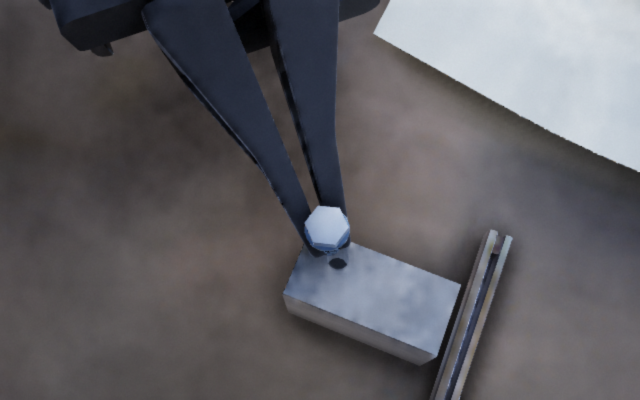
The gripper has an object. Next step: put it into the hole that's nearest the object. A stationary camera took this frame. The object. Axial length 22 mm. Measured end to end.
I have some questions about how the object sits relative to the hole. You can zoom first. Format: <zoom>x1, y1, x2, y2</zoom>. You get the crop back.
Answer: <zoom>290, 200, 390, 300</zoom>
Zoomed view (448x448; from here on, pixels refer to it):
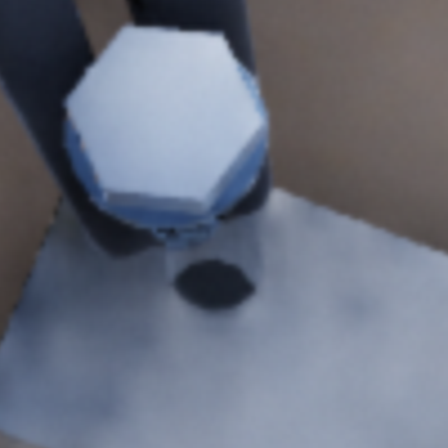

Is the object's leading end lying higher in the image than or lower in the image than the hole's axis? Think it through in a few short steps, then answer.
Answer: Leading end at (178, 208), hole at (215, 262)
Gap along the axis ≈ 11.1 mm
Pushed straight in, it lands at (177, 248)
Its miss has a component of 13.9 px toward the top of the picture
Scale that way ≈ 14.25 px/mm
Offset = 13.9 / 14.25 = 1.0 mm
=> higher

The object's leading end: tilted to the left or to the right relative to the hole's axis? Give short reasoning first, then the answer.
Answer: Leading end at (178, 208)
20 mm back along its center line: (164, 119)
If it were straight, that would be at (180, 122)
The difference has a component of 15.6 px to the left
At about 17.14 px/mm, that's 15.6 / 17.14 = 0.9 mm
Its tail end leans asin(0.9 / 20) = 3° that way, so its leading end points to the right
=> right
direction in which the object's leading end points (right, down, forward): [0.05, 0.33, 0.94]
